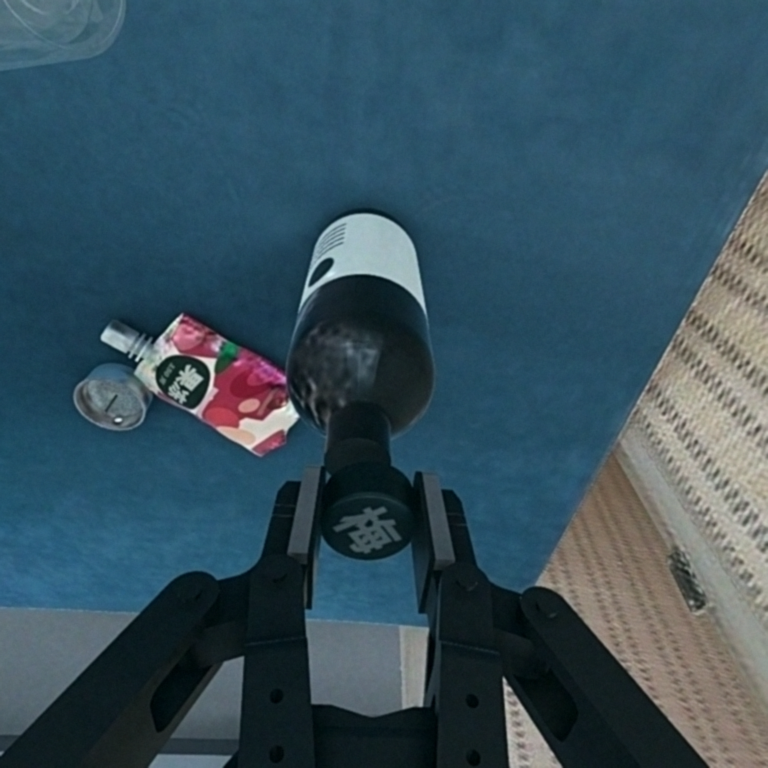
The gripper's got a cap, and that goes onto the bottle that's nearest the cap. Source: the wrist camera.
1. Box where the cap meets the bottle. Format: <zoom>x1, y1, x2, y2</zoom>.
<zoom>280, 400, 460, 580</zoom>
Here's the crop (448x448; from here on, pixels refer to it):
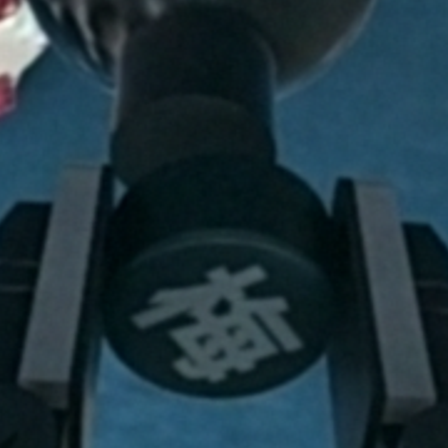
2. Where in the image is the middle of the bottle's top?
(193, 155)
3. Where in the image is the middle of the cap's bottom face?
(220, 237)
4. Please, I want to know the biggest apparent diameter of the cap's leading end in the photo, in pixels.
223 px
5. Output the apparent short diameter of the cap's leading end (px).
164 px
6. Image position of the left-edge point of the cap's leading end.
(108, 235)
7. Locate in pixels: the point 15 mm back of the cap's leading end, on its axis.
(220, 324)
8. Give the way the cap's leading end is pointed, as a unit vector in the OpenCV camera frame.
[-0.03, -0.52, 0.86]
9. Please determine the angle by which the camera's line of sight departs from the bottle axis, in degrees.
46.6°
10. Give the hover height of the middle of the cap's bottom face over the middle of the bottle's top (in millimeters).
14 mm
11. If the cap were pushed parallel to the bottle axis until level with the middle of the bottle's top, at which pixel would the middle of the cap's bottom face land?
(221, 158)
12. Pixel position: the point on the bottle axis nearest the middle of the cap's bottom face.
(190, 234)
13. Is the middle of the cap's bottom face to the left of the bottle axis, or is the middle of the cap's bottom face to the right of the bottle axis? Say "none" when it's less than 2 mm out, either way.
right
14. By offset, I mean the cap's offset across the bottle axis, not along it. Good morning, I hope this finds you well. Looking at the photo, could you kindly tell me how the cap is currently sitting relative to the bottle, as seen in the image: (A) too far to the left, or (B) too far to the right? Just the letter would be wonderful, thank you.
B
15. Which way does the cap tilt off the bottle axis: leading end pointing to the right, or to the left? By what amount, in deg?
left, 0.4°
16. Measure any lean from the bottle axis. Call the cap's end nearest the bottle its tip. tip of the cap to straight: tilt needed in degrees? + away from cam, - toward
-6.1°
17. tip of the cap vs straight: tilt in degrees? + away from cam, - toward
+6.1°
